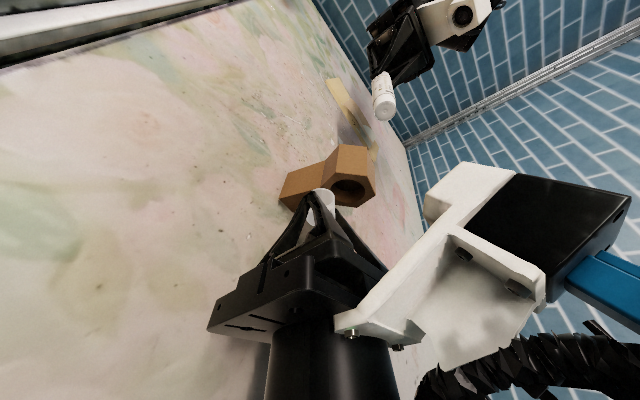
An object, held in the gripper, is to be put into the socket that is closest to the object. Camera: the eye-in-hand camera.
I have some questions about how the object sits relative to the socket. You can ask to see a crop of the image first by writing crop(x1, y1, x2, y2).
crop(250, 100, 400, 250)
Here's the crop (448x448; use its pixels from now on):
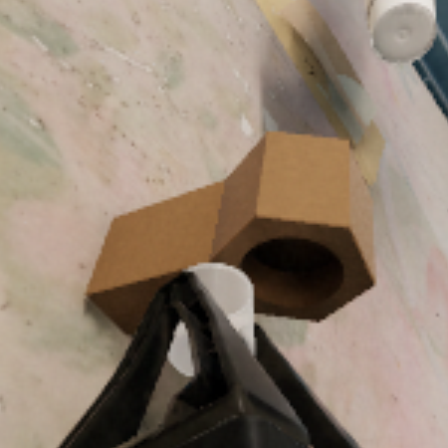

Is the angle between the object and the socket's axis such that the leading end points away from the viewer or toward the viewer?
Away

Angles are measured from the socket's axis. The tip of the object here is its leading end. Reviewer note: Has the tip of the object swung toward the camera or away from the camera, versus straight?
The tip has swung 6° away from the camera.

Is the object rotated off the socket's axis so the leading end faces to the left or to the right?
Left

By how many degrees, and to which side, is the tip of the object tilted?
7° to the left

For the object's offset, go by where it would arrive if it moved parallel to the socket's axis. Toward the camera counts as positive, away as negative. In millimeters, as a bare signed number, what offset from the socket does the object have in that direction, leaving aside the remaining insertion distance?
-10.9

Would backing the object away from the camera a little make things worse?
Yes

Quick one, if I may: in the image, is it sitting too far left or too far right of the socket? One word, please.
left

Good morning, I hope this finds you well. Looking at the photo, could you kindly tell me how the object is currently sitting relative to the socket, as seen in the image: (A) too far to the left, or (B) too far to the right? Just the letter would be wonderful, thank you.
A
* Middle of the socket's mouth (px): x=290, y=274
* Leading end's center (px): x=212, y=292
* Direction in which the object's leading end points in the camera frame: [0.02, -0.72, 0.70]
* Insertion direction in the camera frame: [0.15, -0.77, 0.62]
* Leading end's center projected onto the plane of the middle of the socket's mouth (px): x=213, y=287
